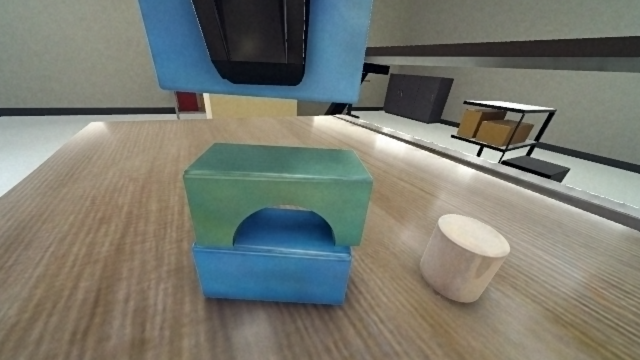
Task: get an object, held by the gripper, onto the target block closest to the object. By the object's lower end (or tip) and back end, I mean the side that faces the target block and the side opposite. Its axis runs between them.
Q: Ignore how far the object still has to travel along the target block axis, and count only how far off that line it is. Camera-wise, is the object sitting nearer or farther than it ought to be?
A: farther
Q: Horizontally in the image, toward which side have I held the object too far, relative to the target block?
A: The left.
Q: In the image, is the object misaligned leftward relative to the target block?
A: Yes
